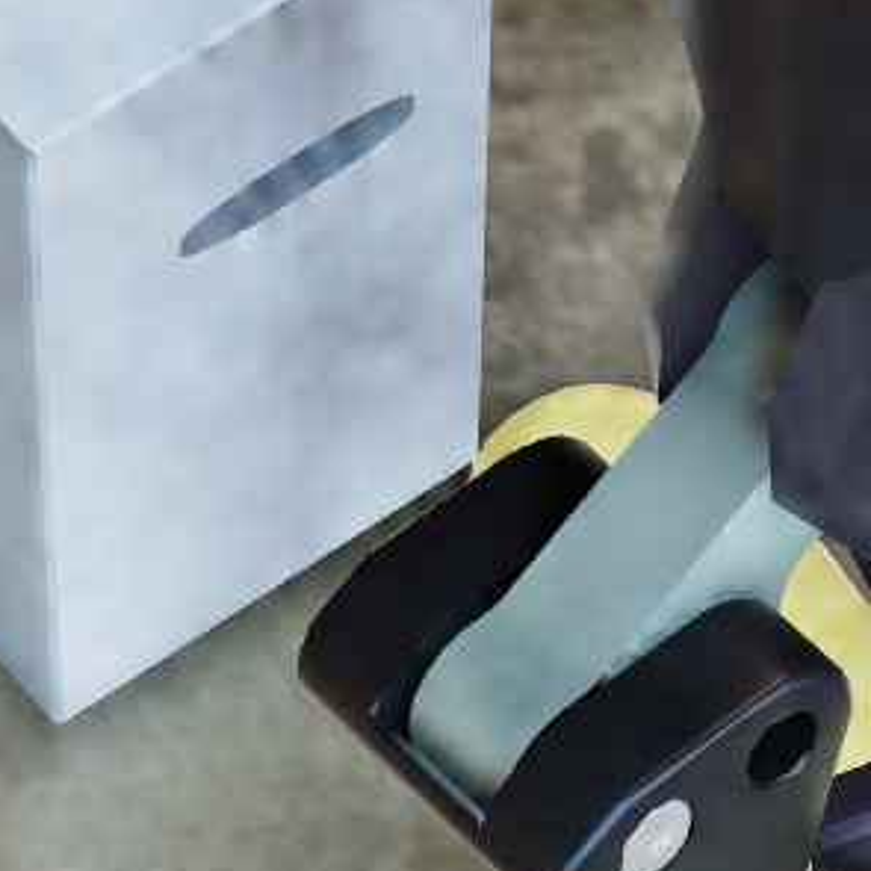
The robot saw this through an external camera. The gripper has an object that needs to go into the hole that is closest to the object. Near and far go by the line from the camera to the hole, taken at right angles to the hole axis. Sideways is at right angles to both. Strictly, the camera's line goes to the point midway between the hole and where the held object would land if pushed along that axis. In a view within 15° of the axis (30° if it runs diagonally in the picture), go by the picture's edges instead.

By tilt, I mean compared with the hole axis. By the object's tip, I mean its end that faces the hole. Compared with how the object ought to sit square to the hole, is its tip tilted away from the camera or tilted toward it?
Away from the camera
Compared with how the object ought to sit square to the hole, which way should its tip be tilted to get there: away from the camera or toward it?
Toward it
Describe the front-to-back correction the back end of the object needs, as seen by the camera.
Leaning away from the camera
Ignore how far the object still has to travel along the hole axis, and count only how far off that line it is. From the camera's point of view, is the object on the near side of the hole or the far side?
The far side.
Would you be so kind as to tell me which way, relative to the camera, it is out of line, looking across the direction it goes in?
Away from the camera
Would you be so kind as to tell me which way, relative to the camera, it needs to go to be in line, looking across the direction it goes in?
Toward the camera
